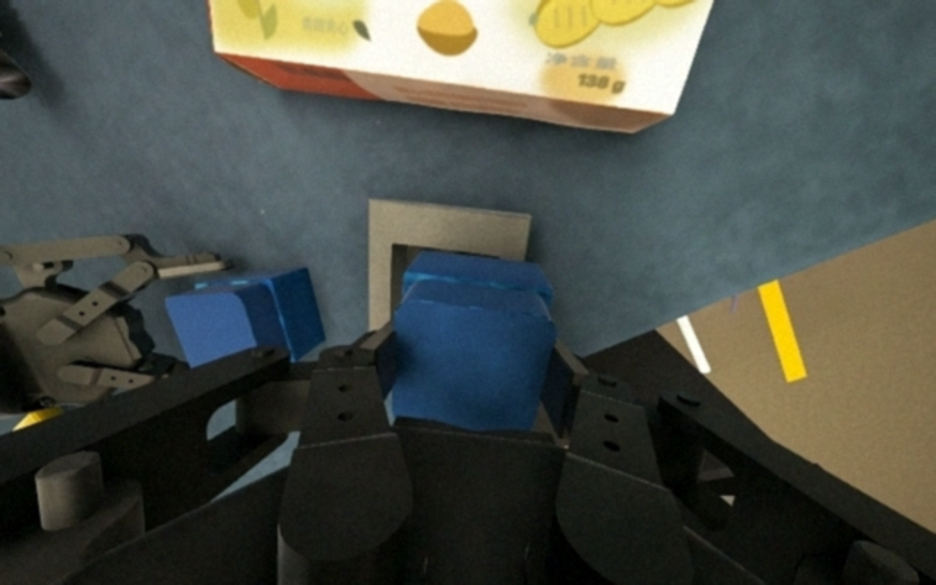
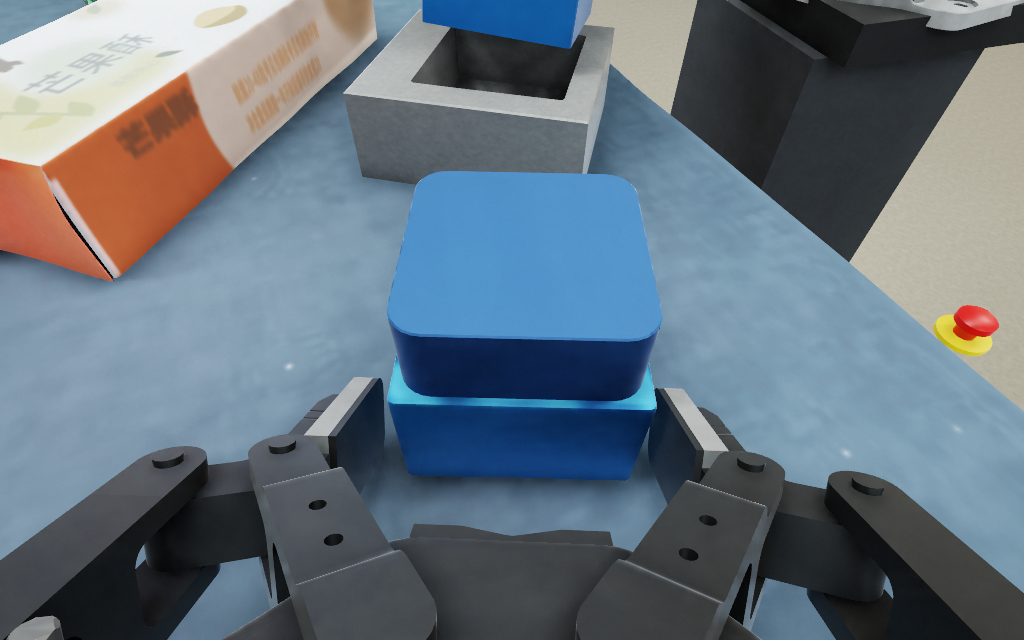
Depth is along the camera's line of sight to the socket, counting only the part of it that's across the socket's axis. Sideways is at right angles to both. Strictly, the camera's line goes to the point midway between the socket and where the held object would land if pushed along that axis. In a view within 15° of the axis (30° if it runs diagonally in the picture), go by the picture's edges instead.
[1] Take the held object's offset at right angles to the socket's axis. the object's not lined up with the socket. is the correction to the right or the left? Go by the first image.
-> to the left

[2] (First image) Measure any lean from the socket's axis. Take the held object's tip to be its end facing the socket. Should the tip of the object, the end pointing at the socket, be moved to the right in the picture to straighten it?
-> Yes
